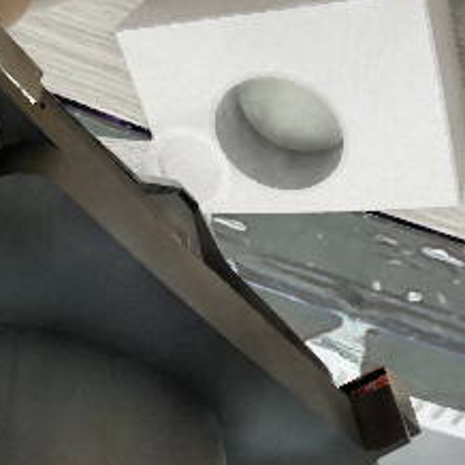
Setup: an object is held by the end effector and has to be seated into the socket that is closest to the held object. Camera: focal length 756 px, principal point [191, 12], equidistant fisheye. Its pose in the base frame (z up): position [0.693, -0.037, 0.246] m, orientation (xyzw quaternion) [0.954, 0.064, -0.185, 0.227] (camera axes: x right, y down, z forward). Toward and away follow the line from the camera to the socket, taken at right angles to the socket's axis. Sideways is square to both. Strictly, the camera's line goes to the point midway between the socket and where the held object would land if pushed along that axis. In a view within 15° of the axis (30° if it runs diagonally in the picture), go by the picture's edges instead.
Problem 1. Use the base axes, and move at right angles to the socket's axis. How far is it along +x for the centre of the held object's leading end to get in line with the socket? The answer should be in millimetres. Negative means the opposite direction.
28
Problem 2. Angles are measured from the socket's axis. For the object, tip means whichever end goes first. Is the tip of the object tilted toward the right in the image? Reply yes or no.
yes
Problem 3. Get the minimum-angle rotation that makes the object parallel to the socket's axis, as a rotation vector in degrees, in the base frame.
[8, 7, 0]
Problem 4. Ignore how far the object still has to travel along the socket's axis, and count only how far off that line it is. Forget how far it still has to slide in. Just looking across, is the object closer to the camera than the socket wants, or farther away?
farther away
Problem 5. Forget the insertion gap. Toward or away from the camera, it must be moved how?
Toward the camera
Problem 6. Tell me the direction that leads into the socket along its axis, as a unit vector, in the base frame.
[0.00, 0.00, -1.00]
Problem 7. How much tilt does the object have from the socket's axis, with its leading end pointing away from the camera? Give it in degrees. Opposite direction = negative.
5
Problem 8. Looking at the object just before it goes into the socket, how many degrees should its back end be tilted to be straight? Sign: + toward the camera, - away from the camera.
-5°
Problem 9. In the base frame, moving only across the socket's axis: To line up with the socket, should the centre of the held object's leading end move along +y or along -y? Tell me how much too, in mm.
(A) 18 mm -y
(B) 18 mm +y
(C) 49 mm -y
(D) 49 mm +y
B
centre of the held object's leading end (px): [189, 169]
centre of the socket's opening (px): [277, 136]
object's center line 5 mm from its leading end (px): [182, 175]
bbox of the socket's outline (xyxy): [214, 76, 343, 190]
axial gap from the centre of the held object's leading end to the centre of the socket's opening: 8 mm
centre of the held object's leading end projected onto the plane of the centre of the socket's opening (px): [198, 156]
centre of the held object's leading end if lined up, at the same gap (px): [270, 149]
